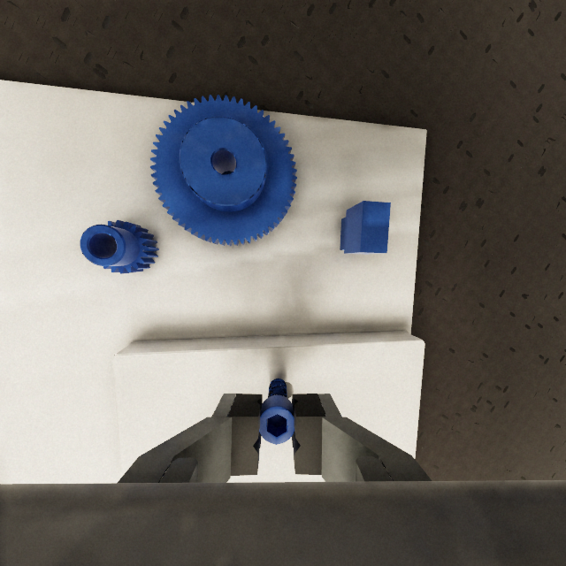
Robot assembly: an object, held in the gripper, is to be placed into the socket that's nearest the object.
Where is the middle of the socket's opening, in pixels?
(284, 390)
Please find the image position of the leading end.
(277, 386)
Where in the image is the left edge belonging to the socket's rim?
(275, 393)
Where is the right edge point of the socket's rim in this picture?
(293, 388)
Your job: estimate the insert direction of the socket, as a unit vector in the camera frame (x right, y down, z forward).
[-0.14, -0.10, 0.98]
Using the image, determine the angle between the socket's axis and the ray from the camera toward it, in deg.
34
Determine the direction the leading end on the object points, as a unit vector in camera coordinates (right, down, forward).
[-0.01, 0.03, 1.00]
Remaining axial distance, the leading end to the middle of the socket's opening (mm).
2 mm
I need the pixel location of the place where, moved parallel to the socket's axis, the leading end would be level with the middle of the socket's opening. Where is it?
(277, 384)
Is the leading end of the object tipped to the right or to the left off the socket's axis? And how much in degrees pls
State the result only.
6° right
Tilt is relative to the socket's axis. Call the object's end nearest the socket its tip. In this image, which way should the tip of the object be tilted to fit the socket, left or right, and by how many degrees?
Left, 6 degrees
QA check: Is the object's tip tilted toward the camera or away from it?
The tip is tilted 9° away from the camera.
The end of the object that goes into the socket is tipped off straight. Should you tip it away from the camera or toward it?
toward
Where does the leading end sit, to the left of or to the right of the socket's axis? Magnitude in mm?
3 mm left
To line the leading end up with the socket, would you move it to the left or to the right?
right
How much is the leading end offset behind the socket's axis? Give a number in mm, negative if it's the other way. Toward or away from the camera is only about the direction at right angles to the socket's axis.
-4
